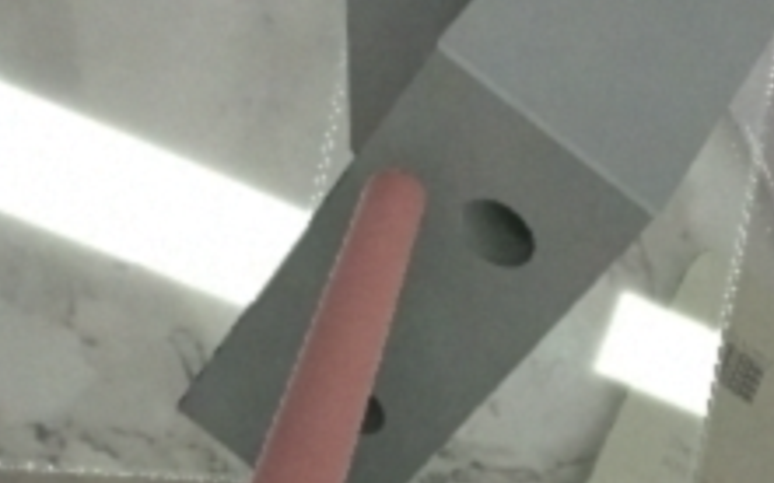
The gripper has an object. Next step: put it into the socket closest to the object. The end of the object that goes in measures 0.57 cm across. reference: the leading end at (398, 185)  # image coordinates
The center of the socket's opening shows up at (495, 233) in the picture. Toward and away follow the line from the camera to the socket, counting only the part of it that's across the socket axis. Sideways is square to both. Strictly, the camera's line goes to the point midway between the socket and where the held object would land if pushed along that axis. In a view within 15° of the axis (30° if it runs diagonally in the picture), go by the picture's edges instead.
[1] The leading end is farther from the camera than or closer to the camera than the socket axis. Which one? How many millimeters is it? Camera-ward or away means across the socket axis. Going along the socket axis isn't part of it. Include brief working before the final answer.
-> Leading end at (398, 185), socket at (495, 233)
Gap along the axis ≈ 3.0 mm
Pushed straight in, it lands at (416, 162)
Its miss has a component of 8.6 px closer to the camera
Scale that way ≈ 8.63 px/mm
Offset = 8.6 / 8.63 = 1.0 mm
=> Closer, 1.0 mm
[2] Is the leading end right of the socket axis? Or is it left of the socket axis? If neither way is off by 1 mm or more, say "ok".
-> Left
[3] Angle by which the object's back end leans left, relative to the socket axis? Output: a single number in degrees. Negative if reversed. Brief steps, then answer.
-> Leading end at (398, 185)
20 mm back along its center line: (329, 389)
If it were straight, that would be at (260, 357)
The difference has a component of 74.4 px right
At about 14.49 px/mm, that's 74.4 / 14.49 = 5.1 mm
Its back end leans asin(5.1 / 20) = 15° that way, so its leading end points left
=> -15
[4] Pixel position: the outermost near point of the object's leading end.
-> (410, 167)
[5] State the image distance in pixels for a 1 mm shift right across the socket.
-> 12.9
